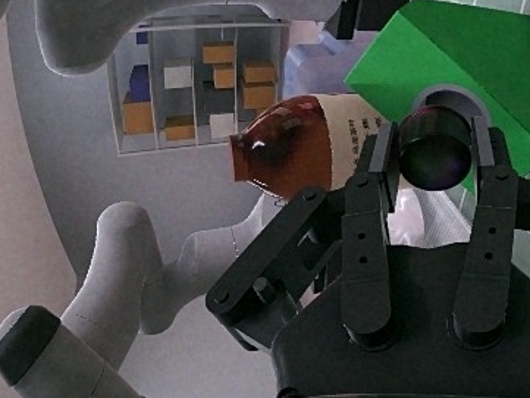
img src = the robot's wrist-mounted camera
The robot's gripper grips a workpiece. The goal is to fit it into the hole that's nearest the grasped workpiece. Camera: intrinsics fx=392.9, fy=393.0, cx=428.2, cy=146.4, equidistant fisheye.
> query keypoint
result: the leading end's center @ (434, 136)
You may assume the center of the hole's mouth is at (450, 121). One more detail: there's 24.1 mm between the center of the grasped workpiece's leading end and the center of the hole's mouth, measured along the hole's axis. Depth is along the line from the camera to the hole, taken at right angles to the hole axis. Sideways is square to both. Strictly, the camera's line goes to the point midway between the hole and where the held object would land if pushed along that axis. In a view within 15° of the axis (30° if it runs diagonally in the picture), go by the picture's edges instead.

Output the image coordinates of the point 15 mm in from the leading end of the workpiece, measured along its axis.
(434, 157)
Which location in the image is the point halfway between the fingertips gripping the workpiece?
(434, 144)
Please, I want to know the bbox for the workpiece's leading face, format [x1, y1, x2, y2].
[397, 104, 471, 165]
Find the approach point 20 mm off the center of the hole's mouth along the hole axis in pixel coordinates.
(438, 143)
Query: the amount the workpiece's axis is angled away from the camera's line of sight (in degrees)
35
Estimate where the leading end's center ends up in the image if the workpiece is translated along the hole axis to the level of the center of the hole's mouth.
(449, 110)
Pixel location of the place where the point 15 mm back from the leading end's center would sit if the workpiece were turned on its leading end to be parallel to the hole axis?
(423, 155)
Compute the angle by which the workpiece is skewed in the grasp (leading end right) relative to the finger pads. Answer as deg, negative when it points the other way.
-1
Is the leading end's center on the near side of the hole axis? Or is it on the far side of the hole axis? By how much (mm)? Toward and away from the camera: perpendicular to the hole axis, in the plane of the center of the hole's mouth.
5.6 mm to the near side
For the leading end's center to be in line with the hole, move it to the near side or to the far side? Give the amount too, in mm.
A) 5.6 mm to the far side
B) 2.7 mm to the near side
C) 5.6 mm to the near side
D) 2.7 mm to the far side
A
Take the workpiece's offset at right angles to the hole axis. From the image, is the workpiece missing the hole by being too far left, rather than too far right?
Yes
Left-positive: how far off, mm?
3.2 mm
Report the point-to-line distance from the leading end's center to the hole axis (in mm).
6.4
